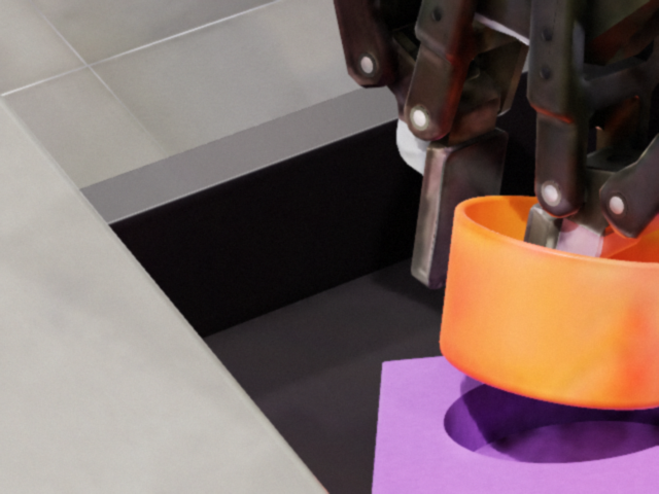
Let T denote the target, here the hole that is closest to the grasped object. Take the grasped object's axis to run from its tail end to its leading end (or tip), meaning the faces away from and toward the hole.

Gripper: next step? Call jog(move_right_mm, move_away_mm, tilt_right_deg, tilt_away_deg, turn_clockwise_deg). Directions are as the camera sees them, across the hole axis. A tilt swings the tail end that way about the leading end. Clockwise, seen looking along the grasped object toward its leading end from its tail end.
jog(2.3, -4.2, -15, -6, 0)

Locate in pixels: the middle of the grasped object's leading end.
(561, 373)

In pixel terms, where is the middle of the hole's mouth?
(574, 410)

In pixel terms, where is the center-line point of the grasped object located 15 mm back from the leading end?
(572, 310)

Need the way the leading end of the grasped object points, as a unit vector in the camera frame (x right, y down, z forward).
[-0.15, 0.96, 0.23]

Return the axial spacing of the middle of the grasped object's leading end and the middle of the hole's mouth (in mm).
7.6 mm

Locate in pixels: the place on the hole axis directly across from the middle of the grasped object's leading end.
(571, 379)

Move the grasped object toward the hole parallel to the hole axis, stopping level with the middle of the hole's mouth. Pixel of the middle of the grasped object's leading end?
(564, 404)

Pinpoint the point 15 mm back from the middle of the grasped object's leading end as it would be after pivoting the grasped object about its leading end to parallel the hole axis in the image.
(555, 311)
